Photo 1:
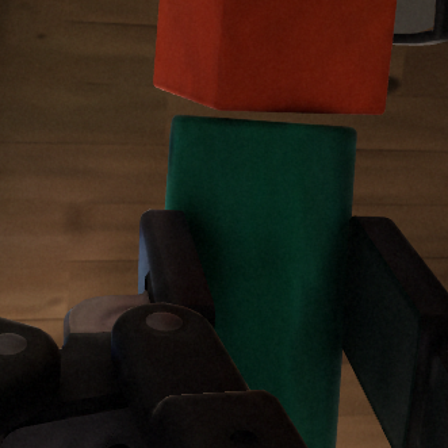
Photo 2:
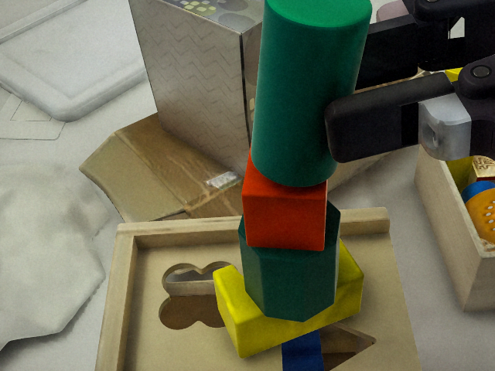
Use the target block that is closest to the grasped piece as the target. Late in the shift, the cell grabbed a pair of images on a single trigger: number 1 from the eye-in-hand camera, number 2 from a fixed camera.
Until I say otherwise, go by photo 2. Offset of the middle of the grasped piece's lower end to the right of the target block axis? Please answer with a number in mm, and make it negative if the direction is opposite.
2.7
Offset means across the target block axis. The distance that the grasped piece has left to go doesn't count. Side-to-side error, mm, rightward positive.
2.7 mm
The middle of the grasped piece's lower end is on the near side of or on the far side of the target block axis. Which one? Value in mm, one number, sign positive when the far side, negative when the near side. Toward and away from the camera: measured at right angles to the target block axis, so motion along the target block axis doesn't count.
0.6
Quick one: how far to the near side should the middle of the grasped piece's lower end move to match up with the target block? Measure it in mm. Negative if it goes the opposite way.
0.6
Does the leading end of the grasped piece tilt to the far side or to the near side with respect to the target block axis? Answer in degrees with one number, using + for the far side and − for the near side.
-1
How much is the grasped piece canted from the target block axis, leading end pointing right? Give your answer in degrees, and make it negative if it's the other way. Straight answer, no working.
-7
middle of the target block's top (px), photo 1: [262, 101]
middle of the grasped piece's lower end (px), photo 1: [262, 120]
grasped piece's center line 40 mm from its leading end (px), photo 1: [246, 357]
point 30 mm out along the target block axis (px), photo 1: [246, 272]
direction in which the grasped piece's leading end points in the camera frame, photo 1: [0.07, -1.00, 0.00]
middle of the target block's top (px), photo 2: [286, 165]
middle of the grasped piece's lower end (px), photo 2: [294, 158]
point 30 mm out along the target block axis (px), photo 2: [284, 96]
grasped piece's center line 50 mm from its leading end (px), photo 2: [313, 30]
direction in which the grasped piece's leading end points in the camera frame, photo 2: [-0.06, 0.72, 0.70]
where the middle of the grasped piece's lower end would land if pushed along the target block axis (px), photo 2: [294, 163]
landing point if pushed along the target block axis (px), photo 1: [264, 103]
